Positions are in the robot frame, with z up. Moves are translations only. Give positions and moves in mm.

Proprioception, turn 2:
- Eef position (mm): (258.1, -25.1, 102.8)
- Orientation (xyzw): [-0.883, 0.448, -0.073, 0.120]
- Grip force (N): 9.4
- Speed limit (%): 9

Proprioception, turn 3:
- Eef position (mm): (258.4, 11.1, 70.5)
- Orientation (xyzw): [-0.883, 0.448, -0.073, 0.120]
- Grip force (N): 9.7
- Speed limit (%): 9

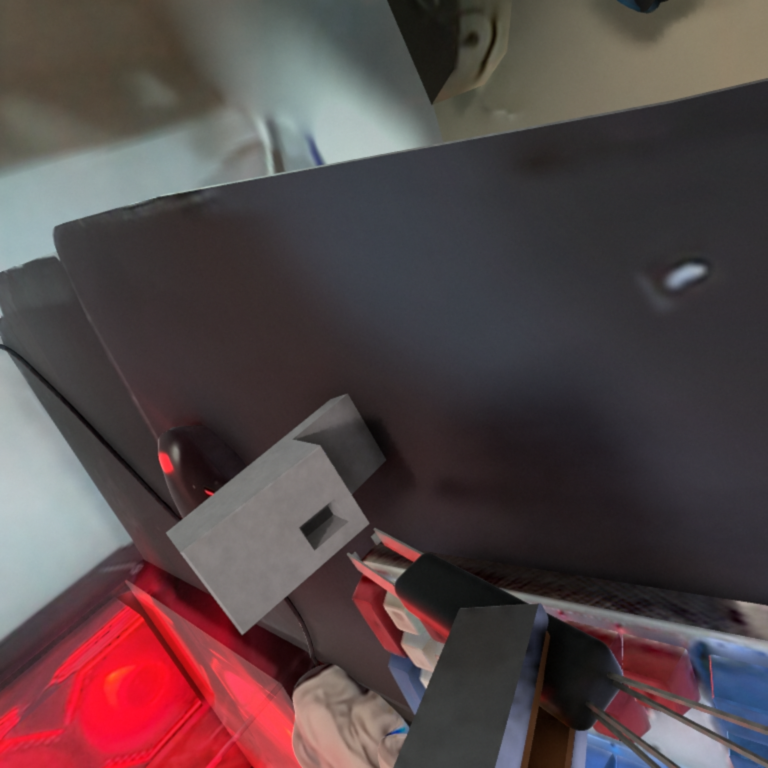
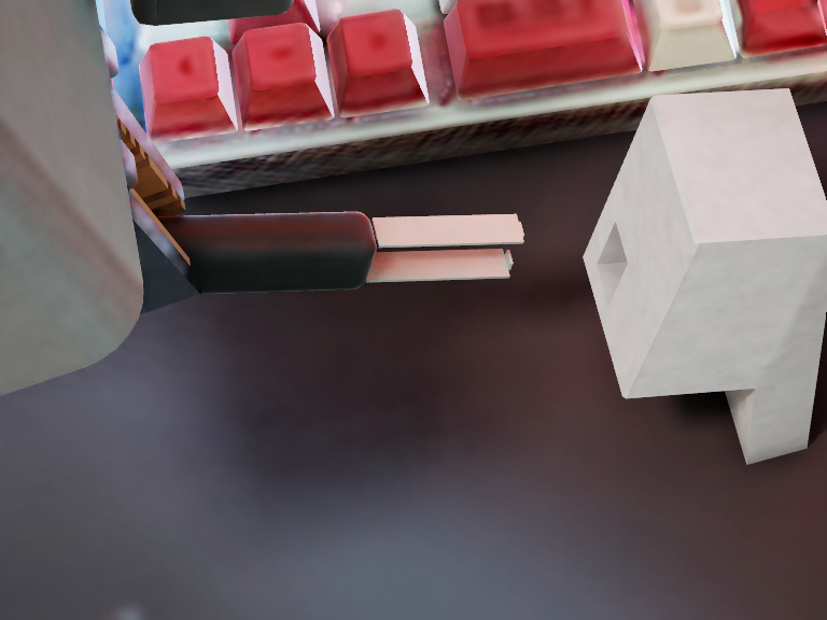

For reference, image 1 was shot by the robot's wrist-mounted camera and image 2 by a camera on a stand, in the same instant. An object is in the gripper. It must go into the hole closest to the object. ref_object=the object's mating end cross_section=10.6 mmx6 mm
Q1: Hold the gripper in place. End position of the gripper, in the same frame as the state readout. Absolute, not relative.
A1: (258.4, 11.1, 70.5)
